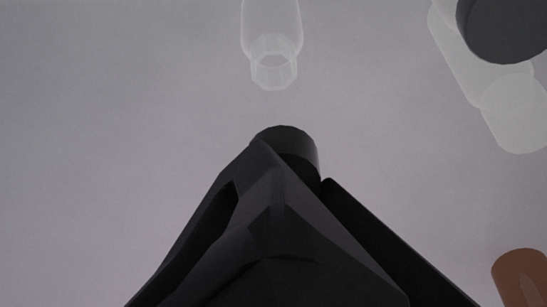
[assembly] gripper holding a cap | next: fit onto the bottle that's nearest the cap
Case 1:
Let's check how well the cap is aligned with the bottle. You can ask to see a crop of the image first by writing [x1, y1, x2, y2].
[150, 20, 390, 260]
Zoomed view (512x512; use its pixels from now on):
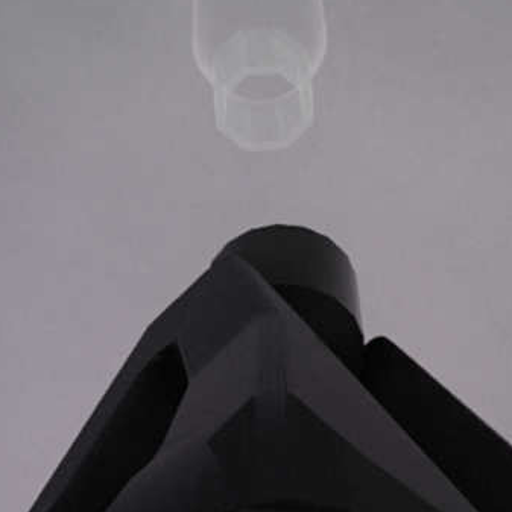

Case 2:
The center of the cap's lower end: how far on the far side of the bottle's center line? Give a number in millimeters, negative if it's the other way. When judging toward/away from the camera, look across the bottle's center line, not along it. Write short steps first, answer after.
Leading end at [281, 289], bottle at [264, 109]
Gap along the axis ≈ 29.0 mm
Pushed straight on, it lands at [271, 159]
Its miss has a component of 50.8 px away from the camera
Scale that way ≈ 6.26 px/mm
Offset = 50.8 / 6.26 = 8.1 mm
=> 8.1

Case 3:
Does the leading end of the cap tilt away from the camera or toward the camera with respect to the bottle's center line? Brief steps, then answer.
If it were straight, the cap would be seen about 39° from end-on
It's seen about 33° from end-on
Its rear end leans 39 - 33 = 6° toward the camera, so its leading end points away from the camera
=> away

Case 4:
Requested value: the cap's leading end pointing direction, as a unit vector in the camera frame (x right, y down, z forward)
[-0.01, -0.54, 0.84]
